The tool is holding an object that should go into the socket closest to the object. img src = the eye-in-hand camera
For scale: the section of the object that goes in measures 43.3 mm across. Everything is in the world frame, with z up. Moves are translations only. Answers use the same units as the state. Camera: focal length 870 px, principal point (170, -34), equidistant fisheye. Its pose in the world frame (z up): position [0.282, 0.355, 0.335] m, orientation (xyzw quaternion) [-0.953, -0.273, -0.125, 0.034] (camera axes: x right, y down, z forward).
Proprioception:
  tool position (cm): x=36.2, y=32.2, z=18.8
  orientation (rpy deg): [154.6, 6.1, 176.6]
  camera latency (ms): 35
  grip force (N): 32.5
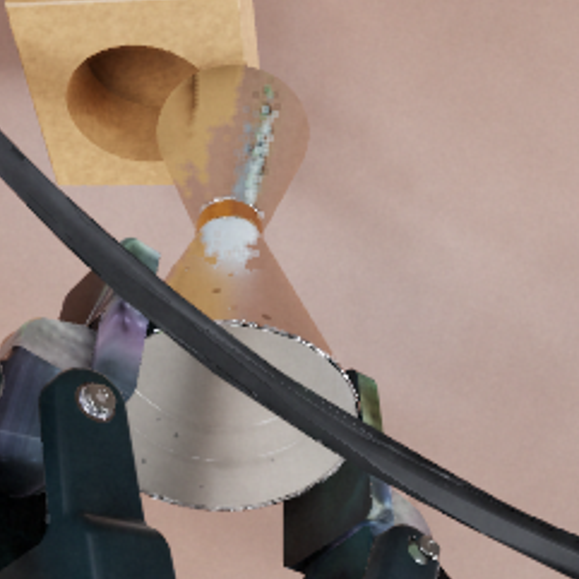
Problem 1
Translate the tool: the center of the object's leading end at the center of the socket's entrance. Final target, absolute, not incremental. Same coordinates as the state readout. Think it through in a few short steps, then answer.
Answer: Now at x=36.2, y=32.2, z=18.8
Move by x=-2.4, y=-0.6, z=-1.4
x: 36.2 - 2.4 = 33.8
y: 32.2 - 0.6 = 31.6
z: 18.8 - 1.4 = 17.4
Final answer: x=33.8, y=31.6, z=17.4
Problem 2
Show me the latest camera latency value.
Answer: 35 ms
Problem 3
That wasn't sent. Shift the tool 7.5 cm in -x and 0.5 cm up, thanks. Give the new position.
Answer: x=28.7, y=32.2, z=19.3
